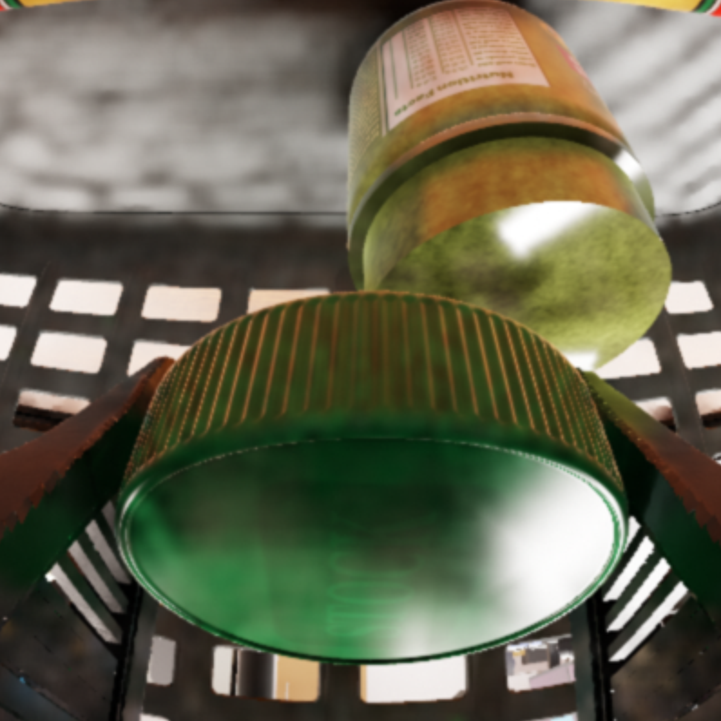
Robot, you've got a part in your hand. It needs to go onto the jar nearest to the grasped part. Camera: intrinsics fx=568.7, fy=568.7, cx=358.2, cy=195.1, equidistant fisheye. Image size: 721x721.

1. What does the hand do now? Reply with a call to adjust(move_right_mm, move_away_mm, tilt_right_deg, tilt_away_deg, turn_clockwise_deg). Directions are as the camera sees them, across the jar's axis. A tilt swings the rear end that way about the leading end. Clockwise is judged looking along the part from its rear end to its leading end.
adjust(27.8, 8.3, -2, 16, 0)
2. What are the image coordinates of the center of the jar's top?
(523, 321)
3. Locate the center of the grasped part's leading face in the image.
(371, 473)
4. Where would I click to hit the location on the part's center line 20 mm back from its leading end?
(371, 590)
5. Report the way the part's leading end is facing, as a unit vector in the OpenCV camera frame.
[0.02, -0.42, 0.91]
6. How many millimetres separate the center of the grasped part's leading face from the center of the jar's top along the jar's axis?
29.9 mm
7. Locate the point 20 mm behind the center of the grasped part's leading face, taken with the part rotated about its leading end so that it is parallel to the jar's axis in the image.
(373, 602)
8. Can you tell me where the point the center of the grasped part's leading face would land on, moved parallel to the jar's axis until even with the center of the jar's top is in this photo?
(369, 316)
